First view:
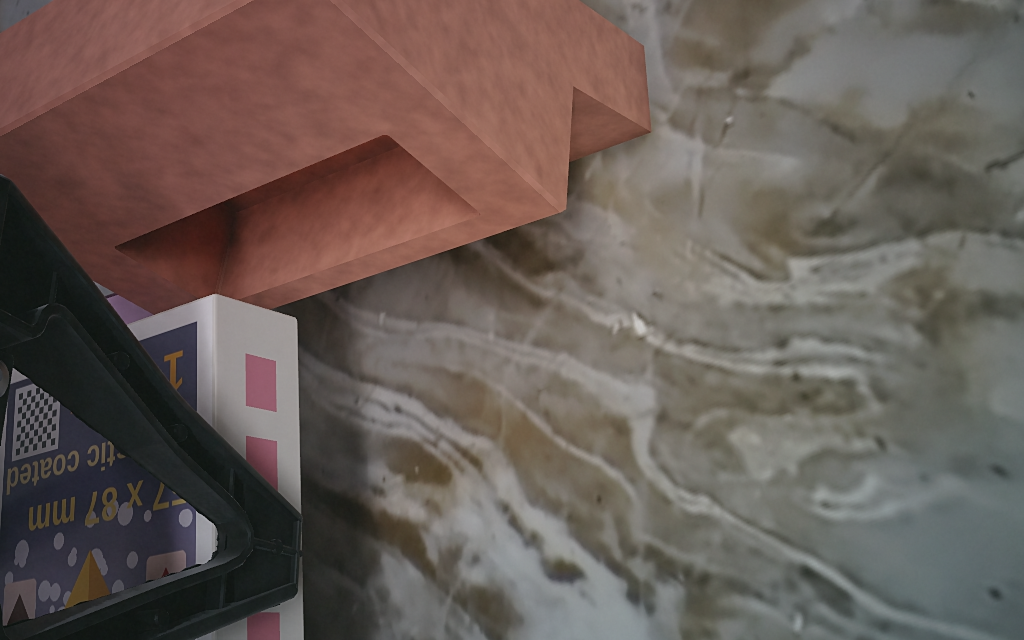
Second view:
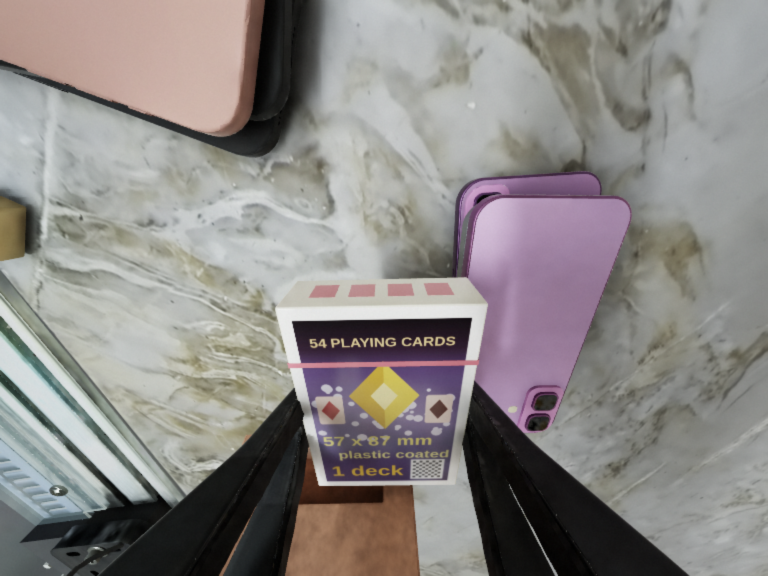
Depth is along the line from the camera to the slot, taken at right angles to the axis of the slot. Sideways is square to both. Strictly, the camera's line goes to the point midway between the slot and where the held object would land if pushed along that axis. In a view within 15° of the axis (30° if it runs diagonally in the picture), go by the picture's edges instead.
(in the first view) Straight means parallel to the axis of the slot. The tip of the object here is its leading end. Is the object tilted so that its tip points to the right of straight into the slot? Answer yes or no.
no
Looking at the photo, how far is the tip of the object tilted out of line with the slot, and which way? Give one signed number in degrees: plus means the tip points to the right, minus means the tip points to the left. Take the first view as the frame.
-12°
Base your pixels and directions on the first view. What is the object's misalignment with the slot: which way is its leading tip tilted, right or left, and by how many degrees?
Left, 12 degrees
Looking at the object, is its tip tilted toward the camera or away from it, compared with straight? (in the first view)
toward
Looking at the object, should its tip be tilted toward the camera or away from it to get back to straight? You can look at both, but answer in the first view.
away
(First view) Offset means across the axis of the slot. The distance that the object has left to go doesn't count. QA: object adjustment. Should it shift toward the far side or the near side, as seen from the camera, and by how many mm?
Near side, 28.0 mm
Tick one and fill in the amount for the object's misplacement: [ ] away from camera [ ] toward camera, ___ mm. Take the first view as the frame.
Away from camera, 28.0 mm
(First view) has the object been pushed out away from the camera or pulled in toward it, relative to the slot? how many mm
pushed out away from the camera, 28.0 mm
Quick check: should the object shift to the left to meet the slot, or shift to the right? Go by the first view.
It should shift to the right.
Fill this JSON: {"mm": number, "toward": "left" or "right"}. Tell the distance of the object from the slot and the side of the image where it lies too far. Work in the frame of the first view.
{"mm": 20.6, "toward": "left"}
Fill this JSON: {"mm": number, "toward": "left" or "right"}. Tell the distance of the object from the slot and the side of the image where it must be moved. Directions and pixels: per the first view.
{"mm": 20.6, "toward": "right"}
